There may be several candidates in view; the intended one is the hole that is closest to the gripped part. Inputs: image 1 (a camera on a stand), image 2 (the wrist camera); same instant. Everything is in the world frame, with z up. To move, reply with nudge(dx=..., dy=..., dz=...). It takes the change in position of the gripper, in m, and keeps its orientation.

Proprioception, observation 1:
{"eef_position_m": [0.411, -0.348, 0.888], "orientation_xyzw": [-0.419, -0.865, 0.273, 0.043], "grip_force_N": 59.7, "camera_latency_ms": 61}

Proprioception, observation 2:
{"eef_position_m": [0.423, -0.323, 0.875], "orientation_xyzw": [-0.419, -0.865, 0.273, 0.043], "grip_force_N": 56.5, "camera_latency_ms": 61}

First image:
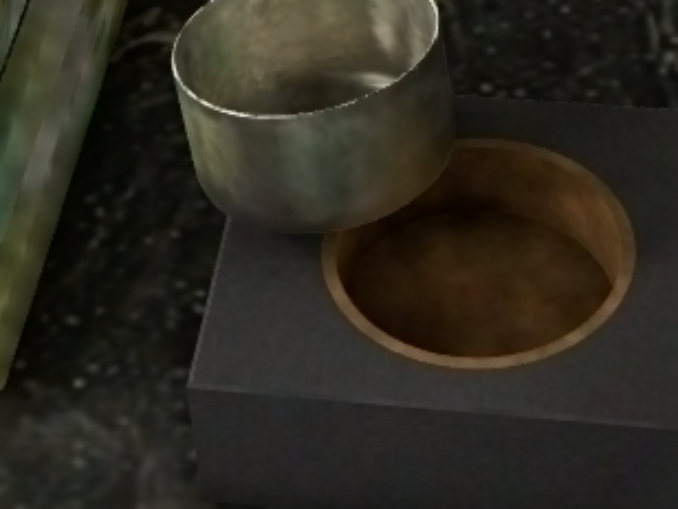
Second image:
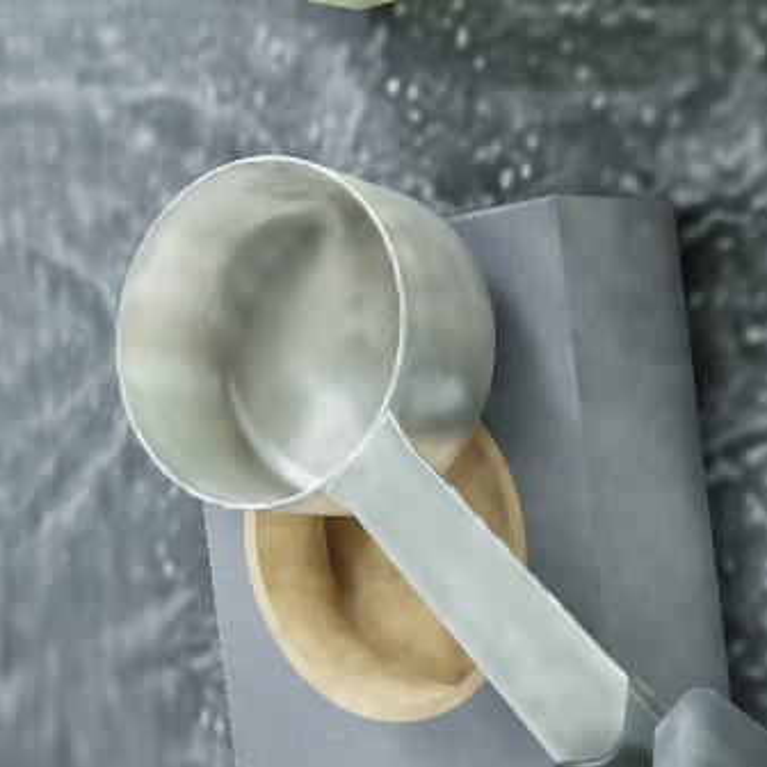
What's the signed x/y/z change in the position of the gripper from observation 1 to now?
[0.012, 0.025, -0.013]
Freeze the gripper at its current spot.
nudge(dx=0.000, dy=0.000, dz=0.000)
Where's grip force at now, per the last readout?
56.5 N
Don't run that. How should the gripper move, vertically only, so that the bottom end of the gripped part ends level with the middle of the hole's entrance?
nudge(dx=0.000, dy=0.000, dz=-0.009)
